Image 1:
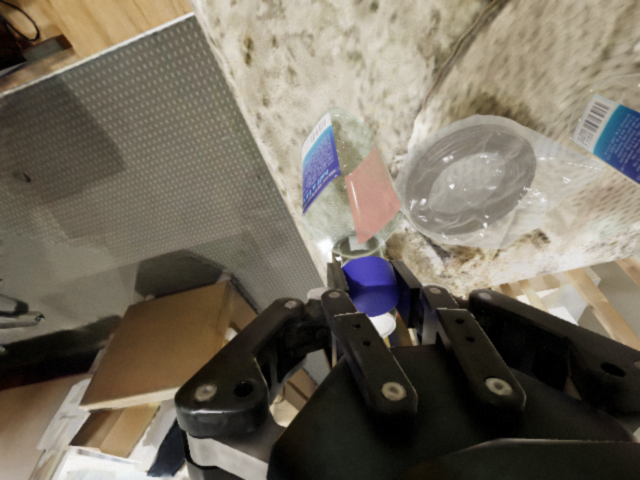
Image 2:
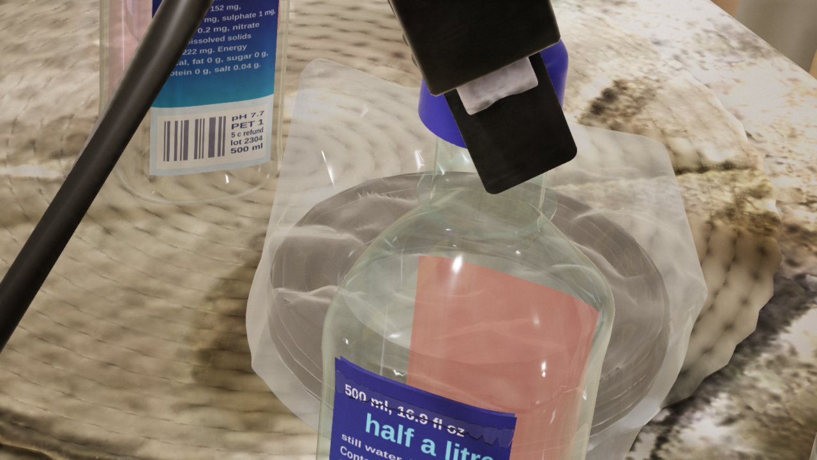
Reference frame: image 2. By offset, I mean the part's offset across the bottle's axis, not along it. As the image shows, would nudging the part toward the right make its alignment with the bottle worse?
No
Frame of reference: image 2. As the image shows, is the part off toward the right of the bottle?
No
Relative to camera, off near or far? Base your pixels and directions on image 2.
Near
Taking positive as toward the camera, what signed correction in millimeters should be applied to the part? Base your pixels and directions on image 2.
-1 mm
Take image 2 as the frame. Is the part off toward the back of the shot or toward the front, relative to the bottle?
Toward the front
